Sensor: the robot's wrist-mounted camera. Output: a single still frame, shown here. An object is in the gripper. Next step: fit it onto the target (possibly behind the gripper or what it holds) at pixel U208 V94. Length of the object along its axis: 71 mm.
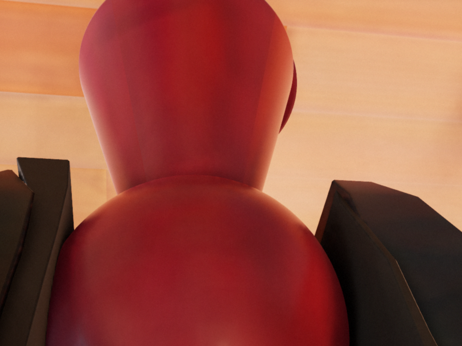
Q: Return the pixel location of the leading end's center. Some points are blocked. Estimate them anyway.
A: (187, 74)

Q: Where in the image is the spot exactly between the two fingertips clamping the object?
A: (191, 243)

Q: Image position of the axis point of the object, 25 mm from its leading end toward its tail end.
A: (190, 155)

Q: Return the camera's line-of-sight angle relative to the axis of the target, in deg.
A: 24

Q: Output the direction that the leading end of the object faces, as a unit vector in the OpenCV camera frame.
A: [-0.07, -0.64, 0.77]

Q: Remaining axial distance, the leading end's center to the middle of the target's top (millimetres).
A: 15.6 mm

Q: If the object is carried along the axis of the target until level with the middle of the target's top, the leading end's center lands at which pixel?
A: (185, 45)

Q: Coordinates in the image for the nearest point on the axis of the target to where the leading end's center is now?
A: (213, 127)

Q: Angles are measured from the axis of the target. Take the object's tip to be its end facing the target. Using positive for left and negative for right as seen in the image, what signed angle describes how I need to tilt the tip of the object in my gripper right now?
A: 2°

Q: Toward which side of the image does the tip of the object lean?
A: Right

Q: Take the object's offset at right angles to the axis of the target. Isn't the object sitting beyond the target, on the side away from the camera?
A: No

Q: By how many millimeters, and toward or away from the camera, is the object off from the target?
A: 11.6 mm toward the camera.

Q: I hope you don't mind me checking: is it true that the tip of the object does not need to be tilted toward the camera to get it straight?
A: Yes

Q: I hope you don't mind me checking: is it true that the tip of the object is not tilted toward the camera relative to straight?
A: No
